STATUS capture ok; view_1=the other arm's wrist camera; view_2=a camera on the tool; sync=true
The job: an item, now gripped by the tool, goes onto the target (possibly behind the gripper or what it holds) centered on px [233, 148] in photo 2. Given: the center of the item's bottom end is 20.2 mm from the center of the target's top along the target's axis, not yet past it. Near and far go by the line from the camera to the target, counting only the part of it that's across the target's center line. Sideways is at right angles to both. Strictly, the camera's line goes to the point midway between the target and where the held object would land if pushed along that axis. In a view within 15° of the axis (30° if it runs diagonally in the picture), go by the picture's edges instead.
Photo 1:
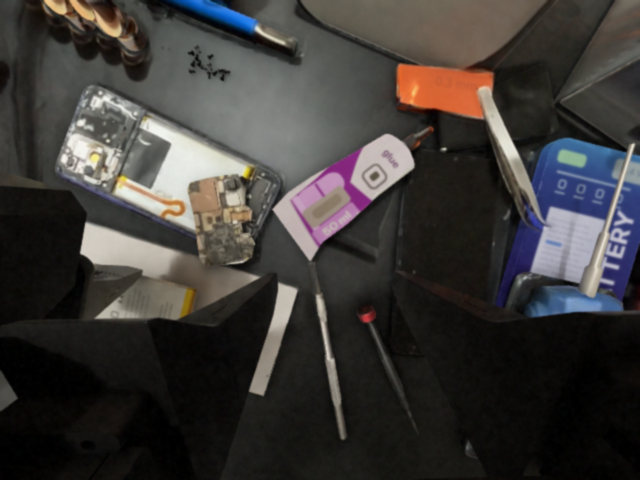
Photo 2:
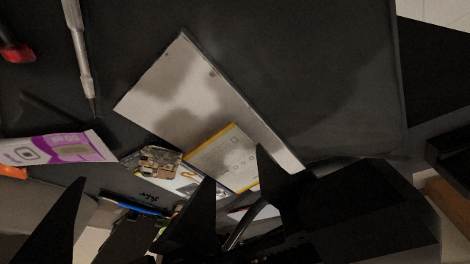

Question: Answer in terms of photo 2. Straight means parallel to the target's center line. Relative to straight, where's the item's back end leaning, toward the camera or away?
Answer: It's leaning toward the camera.
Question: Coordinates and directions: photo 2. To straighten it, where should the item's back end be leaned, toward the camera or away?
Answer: It should be leaned away from the camera.
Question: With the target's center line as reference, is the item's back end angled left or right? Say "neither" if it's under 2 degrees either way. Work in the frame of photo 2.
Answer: neither
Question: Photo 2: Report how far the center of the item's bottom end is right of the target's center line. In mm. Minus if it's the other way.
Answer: 1.0
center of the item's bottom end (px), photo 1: (123, 314)
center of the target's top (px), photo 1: (147, 302)
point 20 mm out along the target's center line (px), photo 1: (124, 312)
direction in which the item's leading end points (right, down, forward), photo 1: [-0.07, -0.15, 0.99]
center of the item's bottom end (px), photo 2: (235, 162)
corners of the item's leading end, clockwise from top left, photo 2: (181, 155), (231, 119), (282, 169), (238, 191)
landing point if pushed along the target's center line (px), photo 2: (234, 148)
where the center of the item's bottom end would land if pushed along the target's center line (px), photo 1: (146, 304)
